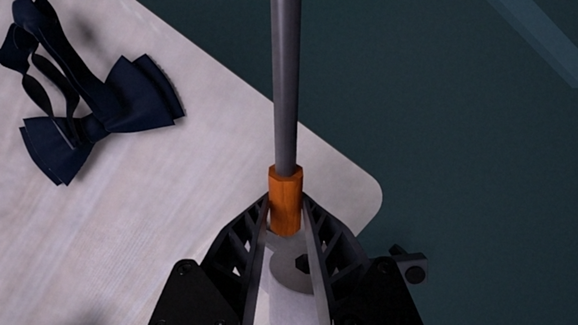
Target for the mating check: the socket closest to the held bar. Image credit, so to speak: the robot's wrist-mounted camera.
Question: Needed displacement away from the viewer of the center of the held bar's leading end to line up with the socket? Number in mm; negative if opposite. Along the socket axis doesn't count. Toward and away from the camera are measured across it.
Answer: 3.1

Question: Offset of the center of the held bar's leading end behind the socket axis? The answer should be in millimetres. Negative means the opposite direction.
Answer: -3.1

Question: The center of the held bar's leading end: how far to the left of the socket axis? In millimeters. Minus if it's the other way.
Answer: 15.8

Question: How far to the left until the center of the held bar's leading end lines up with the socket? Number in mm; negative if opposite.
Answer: -15.8

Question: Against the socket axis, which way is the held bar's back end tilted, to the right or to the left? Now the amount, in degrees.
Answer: right, 1°

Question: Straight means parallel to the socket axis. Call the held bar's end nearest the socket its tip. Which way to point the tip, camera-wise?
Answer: Toward the camera.

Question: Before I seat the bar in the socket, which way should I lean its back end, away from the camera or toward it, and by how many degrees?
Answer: Away from the camera, by 20 degrees.
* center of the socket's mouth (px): (311, 263)
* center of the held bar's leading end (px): (285, 224)
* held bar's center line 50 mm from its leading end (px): (285, 151)
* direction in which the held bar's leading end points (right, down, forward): [-0.01, 0.82, 0.58]
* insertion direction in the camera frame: [-0.02, 0.97, 0.26]
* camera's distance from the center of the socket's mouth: 16.9 cm
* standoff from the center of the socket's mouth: 27.3 mm
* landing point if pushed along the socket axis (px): (284, 265)
